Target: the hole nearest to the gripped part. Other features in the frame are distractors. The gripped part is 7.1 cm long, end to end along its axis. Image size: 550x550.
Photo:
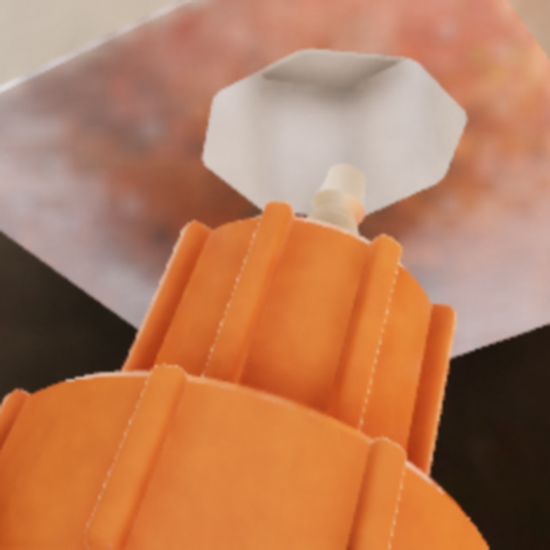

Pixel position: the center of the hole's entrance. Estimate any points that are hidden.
(333, 139)

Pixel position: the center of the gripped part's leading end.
(347, 177)

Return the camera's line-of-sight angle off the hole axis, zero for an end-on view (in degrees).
52

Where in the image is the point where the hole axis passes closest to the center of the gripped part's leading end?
(336, 177)

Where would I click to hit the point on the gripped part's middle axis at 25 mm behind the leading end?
(304, 318)

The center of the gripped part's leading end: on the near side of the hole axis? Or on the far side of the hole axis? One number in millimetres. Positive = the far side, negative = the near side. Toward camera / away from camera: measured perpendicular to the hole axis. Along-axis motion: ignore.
0

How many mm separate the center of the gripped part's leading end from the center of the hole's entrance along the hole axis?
7 mm

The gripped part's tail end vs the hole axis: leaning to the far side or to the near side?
Near side

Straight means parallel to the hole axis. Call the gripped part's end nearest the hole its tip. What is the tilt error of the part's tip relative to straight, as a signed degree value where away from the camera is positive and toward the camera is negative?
+3°

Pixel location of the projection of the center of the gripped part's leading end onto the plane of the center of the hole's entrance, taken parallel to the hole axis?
(344, 138)
